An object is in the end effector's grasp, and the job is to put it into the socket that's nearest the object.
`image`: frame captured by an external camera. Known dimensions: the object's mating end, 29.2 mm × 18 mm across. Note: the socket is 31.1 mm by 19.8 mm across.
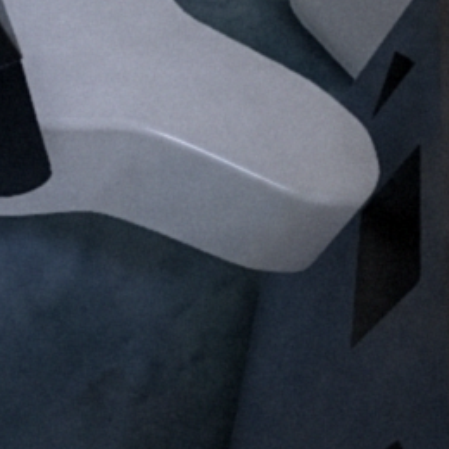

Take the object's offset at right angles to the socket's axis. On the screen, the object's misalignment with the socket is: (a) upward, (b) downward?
(a) upward

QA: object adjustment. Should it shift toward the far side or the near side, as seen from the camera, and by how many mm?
Near side, 6.1 mm
